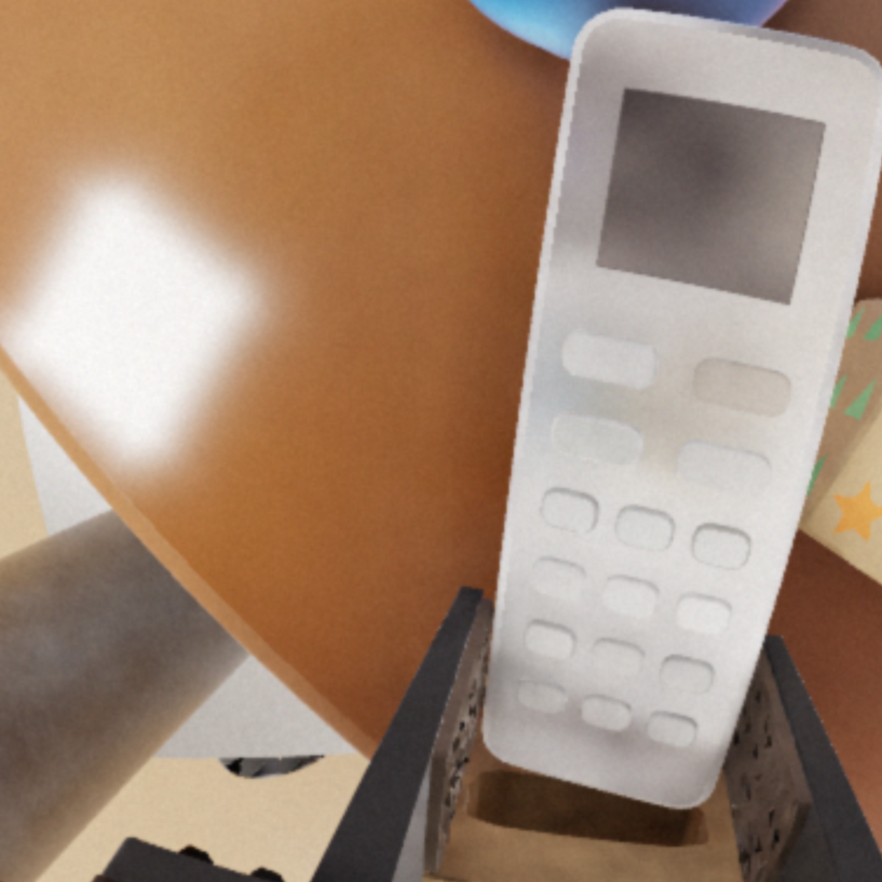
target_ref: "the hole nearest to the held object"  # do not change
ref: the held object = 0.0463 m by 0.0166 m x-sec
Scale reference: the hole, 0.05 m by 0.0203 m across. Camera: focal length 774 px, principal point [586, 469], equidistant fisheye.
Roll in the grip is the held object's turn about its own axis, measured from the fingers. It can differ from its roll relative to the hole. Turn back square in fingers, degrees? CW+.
-11.1°
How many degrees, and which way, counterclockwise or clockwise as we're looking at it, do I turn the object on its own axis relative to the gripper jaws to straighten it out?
11.1 degrees counterclockwise
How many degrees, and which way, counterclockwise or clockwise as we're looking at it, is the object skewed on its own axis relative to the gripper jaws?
11.1 degrees clockwise
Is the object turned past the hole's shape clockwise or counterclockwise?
clockwise
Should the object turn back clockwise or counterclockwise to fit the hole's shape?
counterclockwise
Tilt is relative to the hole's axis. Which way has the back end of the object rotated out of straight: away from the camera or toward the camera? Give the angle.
Toward the camera, 12.0°
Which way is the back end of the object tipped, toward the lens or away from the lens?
Toward the lens
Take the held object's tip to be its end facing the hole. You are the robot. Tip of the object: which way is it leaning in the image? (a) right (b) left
b
